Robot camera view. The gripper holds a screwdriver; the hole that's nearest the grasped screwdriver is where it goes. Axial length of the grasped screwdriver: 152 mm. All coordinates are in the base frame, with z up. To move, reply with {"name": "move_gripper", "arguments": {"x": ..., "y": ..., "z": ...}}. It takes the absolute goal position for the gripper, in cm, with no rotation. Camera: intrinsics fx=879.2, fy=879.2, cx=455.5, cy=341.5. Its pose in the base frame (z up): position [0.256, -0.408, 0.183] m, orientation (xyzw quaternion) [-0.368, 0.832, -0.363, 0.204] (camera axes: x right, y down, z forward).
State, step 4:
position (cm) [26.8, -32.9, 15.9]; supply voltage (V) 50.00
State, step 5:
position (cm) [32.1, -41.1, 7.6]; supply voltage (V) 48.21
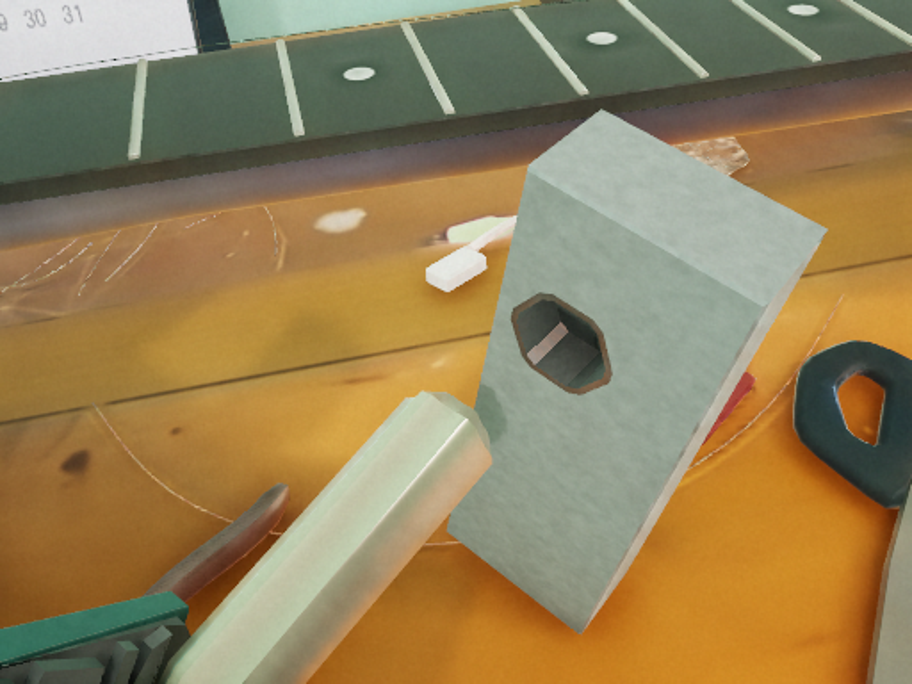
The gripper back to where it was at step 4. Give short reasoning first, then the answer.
Now at [32.1, -41.1, 7.6]
Move by [-5.3, 8.2, 8.3]
x: 32.1 - 5.3 = 26.8
y: -41.1 + 8.2 = -32.9
z: 7.6 + 8.3 = 15.9
Answer: {"name": "move_gripper", "arguments": {"x": 26.8, "y": -32.9, "z": 15.9}}
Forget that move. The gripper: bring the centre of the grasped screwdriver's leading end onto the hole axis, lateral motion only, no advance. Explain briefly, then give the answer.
Now at [32.1, -41.1, 7.6]
Move by [-0.1, 0.0, -0.5]
x: 32.1 - 0.1 = 32.0
y: -41.1 + 0.0 = -41.1
z: 7.6 - 0.5 = 7.1
Answer: {"name": "move_gripper", "arguments": {"x": 32.0, "y": -41.1, "z": 7.1}}
